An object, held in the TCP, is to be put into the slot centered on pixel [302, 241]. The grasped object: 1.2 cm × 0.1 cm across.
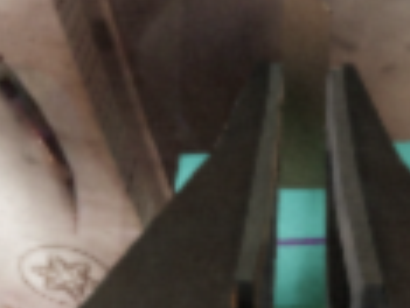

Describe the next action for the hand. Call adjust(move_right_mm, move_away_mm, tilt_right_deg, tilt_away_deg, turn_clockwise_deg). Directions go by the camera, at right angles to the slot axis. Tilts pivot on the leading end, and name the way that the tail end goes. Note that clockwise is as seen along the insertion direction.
adjust(-1.7, -8.8, -6, 1, 1)

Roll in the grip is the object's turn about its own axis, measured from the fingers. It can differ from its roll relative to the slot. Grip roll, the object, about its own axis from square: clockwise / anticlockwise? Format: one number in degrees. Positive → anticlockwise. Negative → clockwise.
0.9

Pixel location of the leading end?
[300, 188]

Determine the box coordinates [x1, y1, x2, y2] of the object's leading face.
[276, 187, 325, 190]

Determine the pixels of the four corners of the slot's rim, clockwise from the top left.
[277, 240], [328, 237], [328, 243], [277, 245]

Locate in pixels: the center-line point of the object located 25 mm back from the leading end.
[301, 115]

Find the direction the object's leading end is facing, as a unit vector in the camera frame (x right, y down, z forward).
[-0.03, 0.73, 0.68]

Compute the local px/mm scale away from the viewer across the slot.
3.2

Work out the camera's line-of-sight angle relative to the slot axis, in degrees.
37.2

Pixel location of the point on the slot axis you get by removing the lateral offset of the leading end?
[298, 216]

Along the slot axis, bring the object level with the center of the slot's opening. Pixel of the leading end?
[304, 214]

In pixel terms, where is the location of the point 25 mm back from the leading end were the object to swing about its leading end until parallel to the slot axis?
[289, 115]
